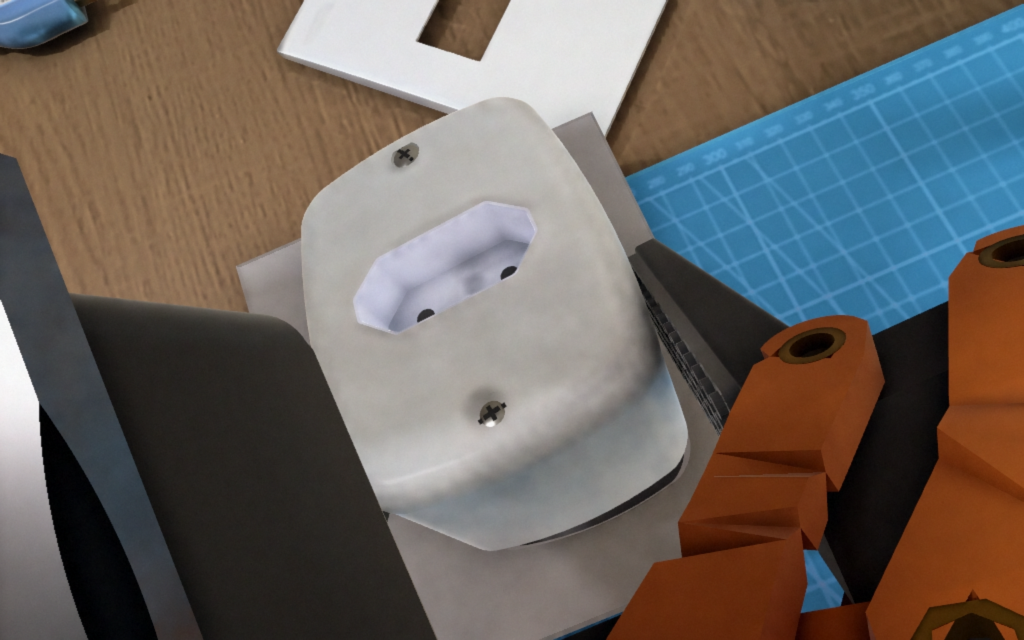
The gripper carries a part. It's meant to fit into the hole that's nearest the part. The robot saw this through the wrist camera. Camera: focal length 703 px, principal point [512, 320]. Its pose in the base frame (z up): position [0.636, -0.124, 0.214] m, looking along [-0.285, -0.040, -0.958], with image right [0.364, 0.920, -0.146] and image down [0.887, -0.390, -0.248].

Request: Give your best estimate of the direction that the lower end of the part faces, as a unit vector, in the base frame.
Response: [0.31, 0.11, -0.95]
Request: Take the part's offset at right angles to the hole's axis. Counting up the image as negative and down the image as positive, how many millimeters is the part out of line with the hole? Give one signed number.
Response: +1.6 mm
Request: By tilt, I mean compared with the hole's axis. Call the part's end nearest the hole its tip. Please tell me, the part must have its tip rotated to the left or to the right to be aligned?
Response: To the left.
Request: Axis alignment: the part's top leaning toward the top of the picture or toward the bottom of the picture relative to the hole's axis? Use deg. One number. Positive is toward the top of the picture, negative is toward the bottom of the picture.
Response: 14
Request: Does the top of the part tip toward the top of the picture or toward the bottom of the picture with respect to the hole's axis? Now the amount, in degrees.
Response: 14 deg up
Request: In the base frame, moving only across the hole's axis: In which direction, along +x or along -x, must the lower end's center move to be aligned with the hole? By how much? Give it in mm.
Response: 1.5 mm -x
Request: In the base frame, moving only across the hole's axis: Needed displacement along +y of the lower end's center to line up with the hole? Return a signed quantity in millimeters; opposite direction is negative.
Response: 0.6
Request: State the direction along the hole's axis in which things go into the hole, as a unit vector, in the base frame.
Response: [0.00, 0.00, -1.00]
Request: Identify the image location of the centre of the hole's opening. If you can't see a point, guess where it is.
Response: [534, 372]
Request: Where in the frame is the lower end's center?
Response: [527, 369]
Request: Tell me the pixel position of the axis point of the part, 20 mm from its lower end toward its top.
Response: [496, 331]
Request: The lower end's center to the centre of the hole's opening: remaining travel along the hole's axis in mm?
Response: Hard to tell when looking along the axis: roughly 0 to 18 mm. A look from the side would settle it.
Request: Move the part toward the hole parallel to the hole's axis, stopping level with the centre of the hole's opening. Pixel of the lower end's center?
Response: [534, 378]
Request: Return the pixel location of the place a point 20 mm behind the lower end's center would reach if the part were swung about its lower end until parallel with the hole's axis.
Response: [516, 352]
